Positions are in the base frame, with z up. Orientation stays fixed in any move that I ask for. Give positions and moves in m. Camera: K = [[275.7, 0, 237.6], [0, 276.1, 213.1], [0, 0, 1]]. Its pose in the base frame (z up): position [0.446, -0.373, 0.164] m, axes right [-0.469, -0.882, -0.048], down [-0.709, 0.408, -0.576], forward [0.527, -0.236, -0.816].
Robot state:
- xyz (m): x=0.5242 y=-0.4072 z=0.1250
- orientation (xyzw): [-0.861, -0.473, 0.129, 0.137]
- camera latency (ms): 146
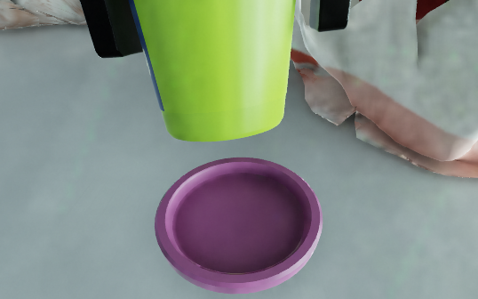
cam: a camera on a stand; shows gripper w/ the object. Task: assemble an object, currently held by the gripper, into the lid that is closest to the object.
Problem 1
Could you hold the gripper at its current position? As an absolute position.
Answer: x=0.5242 y=-0.4072 z=0.1250
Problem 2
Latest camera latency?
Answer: 146 ms
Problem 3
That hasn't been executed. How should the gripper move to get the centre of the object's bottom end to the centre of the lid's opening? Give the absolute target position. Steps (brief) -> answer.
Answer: Now at x=0.5242 y=-0.4072 z=0.1250
Move by x=-0.0253 y=0.0096 z=-0.0113
x: 0.5242 - 0.0253 = 0.4989
y: -0.4072 + 0.0096 = -0.3976
z: 0.1250 - 0.0113 = 0.1137
Final answer: x=0.4989 y=-0.3976 z=0.1137
